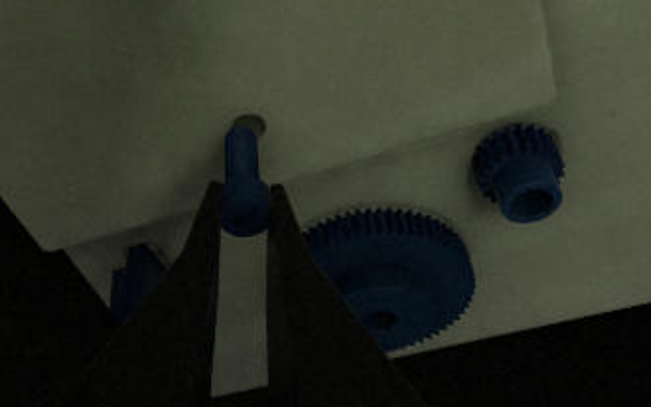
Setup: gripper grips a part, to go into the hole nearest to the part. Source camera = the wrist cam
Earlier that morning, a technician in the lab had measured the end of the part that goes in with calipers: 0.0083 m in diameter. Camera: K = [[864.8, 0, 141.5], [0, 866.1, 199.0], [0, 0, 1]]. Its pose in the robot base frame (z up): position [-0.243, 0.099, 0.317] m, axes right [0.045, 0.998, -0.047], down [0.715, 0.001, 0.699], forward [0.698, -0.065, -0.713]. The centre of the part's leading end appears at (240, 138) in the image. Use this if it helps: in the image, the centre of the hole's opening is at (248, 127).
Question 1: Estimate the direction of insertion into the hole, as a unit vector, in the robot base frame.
[0.00, 0.00, -1.00]
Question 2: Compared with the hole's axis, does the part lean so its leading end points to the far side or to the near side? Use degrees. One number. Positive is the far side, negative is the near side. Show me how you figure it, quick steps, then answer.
Leading end at (240, 138)
20 mm back along its center line: (243, 194)
If it were straight, that would be at (243, 193)
The difference has a component of 0.6 px to the far side
At about 3.05 px/mm, that's 0.6 / 3.05 = 0.2 mm
Its rear end leans asin(0.2 / 20) = 1° that way, so its leading end points to the near side
Final answer: -1
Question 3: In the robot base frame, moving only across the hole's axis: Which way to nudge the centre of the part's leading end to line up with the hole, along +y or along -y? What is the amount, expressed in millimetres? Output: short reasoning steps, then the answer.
Move right ≈ 2.2 mm, along [-0.08, 1.00, 0.00]
Move to the far side ≈ 5.1 mm, along [1.00, 0.08, 0.00]
y: 2.2 × 1.0 + 5.1 × 0.08 = 2.6 mm
Final answer: 2.6 mm +y
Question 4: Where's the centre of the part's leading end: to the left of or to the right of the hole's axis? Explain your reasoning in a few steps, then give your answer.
Leading end at (240, 138), hole at (248, 127)
Gap along the axis ≈ 10.1 mm
Pushed straight in, it lands at (239, 113)
Its miss has a component of 8.4 px left
Scale that way ≈ 3.84 px/mm
Offset = 8.4 / 3.84 = 2.2 mm
Final answer: Left
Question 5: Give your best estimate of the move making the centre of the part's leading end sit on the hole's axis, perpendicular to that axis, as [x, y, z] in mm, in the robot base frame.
[4.9, 2.6, 0.0]
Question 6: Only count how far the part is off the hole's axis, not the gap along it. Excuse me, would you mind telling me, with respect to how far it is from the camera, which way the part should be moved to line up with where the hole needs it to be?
Farther from the camera
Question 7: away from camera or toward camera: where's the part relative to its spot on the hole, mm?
toward camera, 5.1 mm
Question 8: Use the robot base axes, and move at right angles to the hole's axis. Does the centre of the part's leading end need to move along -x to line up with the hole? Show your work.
Move right ≈ 2.2 mm, along [-0.08, 1.00, 0.00]
Move to the far side ≈ 5.1 mm, along [1.00, 0.08, 0.00]
x: 2.2 × -0.08 + 5.1 × 1.0 = 4.9 mm
Final answer: No
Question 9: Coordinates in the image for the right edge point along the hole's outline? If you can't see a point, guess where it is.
(265, 126)
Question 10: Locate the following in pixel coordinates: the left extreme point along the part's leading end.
(224, 139)
